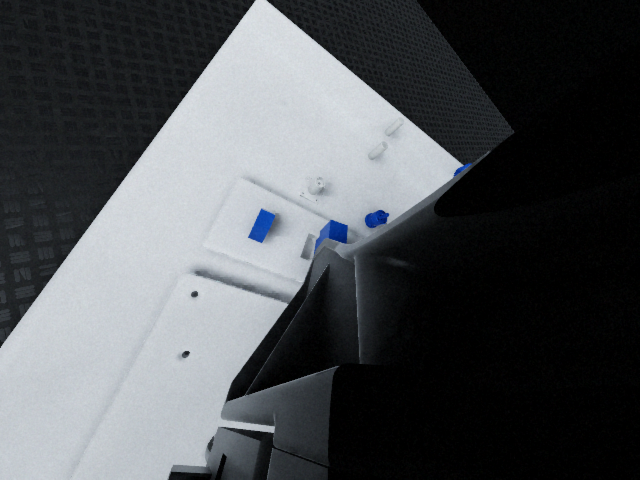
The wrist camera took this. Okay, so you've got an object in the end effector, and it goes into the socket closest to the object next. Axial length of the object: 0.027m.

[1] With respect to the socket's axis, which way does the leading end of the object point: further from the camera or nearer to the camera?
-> Nearer
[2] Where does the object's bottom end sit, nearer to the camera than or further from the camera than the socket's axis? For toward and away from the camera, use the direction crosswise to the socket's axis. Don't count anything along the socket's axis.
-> Further
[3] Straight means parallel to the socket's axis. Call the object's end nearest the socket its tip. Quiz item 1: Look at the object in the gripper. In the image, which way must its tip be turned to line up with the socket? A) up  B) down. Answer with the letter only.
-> A
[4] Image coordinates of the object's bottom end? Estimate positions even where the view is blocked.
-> (319, 252)
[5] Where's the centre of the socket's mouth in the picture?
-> (311, 247)
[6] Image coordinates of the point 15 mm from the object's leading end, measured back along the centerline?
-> (329, 244)
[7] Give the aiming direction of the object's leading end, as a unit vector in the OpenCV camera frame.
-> [-0.39, 0.37, 0.84]
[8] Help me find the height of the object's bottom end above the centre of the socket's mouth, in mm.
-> 4.9
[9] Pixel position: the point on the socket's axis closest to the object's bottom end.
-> (313, 246)
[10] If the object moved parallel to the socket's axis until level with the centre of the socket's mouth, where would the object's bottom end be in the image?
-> (317, 253)
